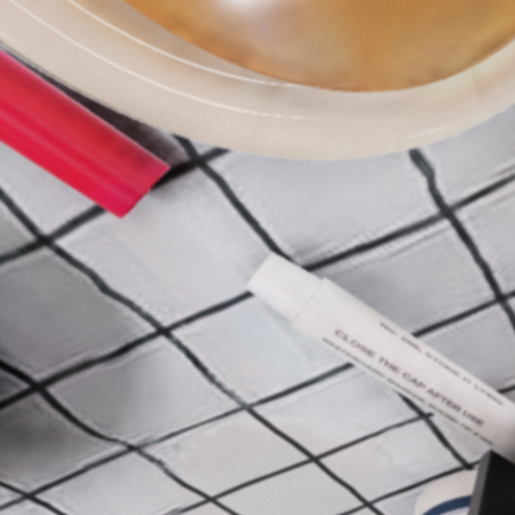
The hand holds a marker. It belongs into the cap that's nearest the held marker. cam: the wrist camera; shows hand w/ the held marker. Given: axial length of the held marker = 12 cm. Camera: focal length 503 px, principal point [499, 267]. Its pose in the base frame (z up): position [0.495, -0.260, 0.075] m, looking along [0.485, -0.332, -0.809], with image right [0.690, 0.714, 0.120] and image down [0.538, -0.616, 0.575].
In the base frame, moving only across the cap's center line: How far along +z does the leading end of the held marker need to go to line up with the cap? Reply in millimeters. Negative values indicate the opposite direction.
-4.7
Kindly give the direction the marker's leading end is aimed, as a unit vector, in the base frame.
[-0.98, -0.08, -0.17]
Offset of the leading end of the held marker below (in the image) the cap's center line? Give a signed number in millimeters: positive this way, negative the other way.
0.3
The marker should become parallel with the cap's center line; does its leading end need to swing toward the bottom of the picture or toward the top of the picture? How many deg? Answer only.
up, 1.0 deg
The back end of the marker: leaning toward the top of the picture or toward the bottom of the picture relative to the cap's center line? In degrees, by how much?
up, 1.0 deg
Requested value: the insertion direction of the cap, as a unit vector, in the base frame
[-1.00, 0.08, 0.00]
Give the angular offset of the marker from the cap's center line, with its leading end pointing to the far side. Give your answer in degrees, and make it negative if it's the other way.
13.5
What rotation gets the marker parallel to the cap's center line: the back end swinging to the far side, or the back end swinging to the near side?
far side
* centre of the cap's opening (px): [146, 192]
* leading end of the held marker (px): [258, 269]
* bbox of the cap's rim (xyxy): [125, 171, 166, 214]
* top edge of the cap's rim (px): [166, 170]
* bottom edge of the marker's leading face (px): [244, 287]
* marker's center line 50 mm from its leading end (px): [418, 371]
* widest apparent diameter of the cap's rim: 60 px
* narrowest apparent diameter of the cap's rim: 1 px
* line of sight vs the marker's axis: 87.4 deg
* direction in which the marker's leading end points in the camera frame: [-0.75, -0.58, -0.31]
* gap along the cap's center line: 28.9 mm
